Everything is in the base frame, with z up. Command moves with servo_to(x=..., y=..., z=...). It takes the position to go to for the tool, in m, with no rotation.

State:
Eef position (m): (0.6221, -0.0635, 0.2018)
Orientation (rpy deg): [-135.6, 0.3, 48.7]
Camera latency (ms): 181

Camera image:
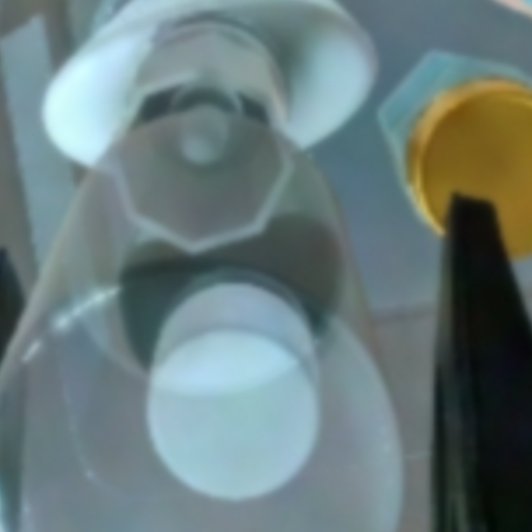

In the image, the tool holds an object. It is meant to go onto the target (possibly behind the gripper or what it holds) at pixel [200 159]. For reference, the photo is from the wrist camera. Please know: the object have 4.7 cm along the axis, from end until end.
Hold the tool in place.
servo_to(x=0.6221, y=-0.0635, z=0.2018)
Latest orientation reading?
[-135.6, 0.3, 48.7]
